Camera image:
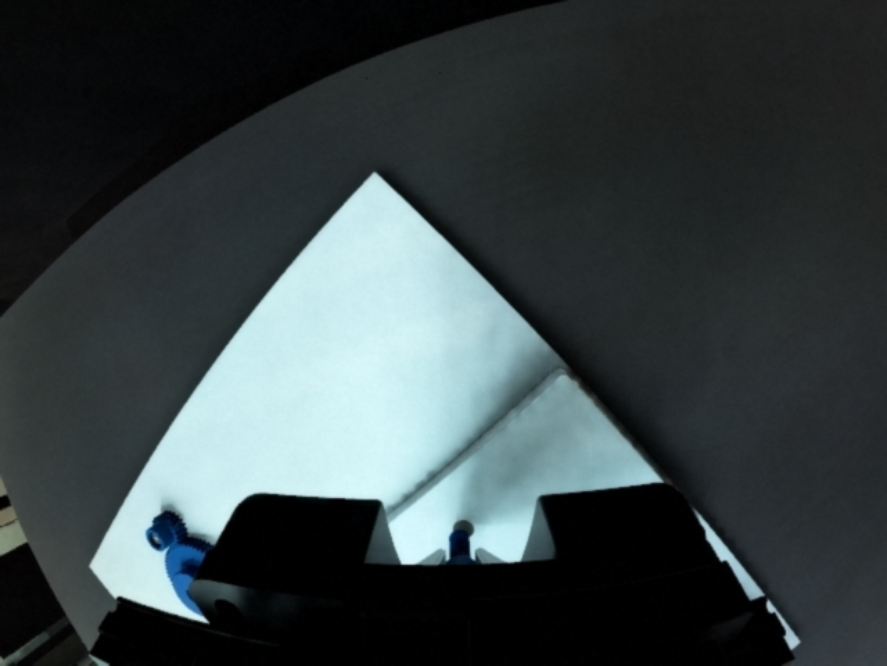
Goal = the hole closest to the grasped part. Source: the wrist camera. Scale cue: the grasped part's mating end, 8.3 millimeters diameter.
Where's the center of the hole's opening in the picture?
(463,529)
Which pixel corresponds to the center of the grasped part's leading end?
(459,536)
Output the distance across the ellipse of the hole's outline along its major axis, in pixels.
21
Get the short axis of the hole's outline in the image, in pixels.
17
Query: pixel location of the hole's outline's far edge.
(461,538)
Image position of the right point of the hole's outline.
(474,531)
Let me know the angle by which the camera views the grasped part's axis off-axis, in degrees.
36
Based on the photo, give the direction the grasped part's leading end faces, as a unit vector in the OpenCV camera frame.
[0.01, -0.16, 0.99]
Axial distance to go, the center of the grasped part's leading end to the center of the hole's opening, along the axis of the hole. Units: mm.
3 mm
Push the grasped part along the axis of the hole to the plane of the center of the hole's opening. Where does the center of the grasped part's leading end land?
(460,532)
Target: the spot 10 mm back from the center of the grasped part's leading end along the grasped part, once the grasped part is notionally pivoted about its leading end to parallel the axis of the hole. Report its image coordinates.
(456,549)
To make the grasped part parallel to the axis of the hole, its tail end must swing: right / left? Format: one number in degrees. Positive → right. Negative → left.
-8
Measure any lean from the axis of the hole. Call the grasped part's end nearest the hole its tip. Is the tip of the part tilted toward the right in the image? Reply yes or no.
no
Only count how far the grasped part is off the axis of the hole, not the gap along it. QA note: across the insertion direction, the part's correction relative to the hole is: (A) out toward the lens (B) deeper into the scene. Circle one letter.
A
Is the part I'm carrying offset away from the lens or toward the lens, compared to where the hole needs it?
It's offset away from the lens.
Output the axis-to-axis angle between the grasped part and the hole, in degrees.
8
